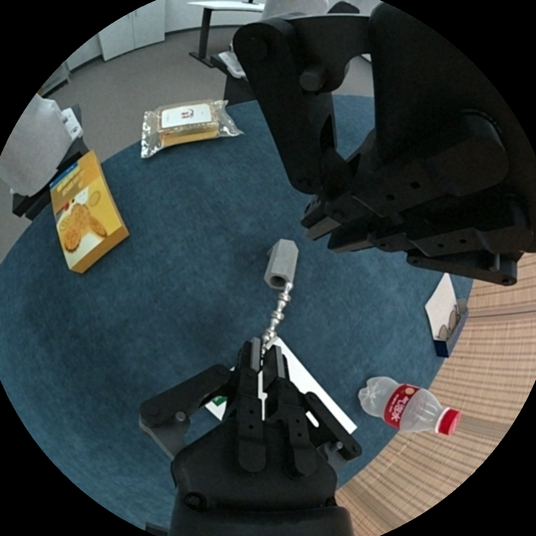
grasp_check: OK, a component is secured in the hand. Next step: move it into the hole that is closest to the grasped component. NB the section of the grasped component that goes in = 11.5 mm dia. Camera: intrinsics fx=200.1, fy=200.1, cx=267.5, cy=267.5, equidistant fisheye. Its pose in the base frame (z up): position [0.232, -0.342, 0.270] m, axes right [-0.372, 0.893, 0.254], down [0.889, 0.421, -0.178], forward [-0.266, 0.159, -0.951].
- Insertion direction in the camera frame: [0.22, -0.72, 0.66]
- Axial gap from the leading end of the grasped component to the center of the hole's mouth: 2.4 mm

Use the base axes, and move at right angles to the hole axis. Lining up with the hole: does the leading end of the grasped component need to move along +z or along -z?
-z

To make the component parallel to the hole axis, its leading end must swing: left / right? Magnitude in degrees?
Left, 9°

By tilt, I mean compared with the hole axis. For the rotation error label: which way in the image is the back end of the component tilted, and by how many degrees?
Left, 9°

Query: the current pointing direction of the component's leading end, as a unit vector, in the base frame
[-1.00, 0.00, 0.02]

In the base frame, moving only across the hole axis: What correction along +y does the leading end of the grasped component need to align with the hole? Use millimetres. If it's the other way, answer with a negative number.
-8.1

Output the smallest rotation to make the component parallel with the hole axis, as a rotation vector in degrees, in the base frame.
[0, -27, 0]

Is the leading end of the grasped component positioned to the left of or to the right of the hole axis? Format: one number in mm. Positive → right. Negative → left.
10.4

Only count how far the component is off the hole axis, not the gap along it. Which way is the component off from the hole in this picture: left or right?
right

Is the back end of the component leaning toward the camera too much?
No

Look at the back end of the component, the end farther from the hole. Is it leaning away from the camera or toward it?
Away
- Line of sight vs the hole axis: 52°

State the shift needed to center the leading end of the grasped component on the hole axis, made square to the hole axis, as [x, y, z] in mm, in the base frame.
[3.7, -8.1, -7.5]
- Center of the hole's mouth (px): [277, 281]
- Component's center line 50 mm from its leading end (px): [268, 337]
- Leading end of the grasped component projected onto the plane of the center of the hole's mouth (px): [290, 280]
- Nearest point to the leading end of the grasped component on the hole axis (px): [277, 283]
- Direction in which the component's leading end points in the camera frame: [0.38, -0.89, 0.25]
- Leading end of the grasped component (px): [289, 282]

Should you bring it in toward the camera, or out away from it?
Out away from it

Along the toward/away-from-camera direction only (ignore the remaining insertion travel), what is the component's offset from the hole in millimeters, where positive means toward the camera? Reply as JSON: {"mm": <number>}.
{"mm": 5.2}
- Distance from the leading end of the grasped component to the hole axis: 11.7 mm
